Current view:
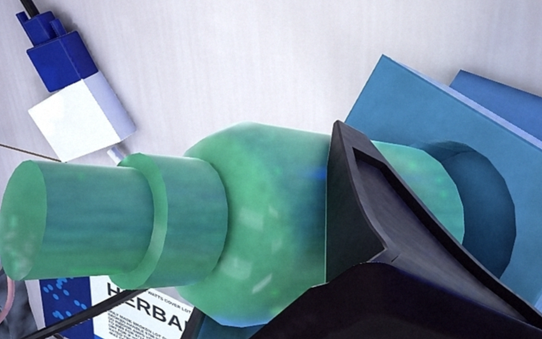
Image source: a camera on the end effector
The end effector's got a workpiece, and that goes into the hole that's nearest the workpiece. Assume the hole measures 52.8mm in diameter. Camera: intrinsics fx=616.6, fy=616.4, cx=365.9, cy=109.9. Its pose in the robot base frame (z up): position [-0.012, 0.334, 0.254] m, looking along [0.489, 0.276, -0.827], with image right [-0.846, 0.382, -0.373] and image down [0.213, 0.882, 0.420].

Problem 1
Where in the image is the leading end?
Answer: (402, 222)
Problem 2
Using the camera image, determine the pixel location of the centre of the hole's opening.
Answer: (433, 222)
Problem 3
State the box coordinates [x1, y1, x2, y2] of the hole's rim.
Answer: [362, 139, 515, 310]
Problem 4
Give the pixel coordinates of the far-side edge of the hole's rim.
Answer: (361, 219)
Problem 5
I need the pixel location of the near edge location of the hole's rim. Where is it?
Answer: (516, 226)
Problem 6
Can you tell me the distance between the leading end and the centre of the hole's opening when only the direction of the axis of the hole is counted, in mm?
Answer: 6 mm
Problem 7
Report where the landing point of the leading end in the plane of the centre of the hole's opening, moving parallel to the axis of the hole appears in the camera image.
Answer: (411, 222)
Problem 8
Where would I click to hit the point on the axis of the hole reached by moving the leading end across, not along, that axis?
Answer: (425, 222)
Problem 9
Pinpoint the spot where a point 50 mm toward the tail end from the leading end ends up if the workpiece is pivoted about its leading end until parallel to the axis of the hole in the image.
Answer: (305, 217)
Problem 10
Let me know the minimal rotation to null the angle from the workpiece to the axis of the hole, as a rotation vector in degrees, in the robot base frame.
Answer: [0, -7, -5]
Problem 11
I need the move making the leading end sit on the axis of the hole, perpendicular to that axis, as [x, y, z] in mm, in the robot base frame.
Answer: [-7.6, 0.8, 0.6]
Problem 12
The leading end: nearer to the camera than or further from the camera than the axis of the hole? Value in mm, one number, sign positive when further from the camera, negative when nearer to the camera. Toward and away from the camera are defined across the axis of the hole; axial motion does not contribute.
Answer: 8
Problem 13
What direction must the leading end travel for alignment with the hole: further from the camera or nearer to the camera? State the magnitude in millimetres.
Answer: Nearer, 8 mm
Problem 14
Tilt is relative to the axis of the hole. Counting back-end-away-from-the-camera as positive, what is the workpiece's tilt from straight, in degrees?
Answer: 9 degrees
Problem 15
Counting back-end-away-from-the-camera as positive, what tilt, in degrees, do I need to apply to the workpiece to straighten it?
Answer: -9 degrees
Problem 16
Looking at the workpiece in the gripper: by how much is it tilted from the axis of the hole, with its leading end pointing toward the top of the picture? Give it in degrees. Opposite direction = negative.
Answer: 1
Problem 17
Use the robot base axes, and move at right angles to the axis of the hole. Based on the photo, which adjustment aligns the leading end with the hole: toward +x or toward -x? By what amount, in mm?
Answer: -x, 8 mm
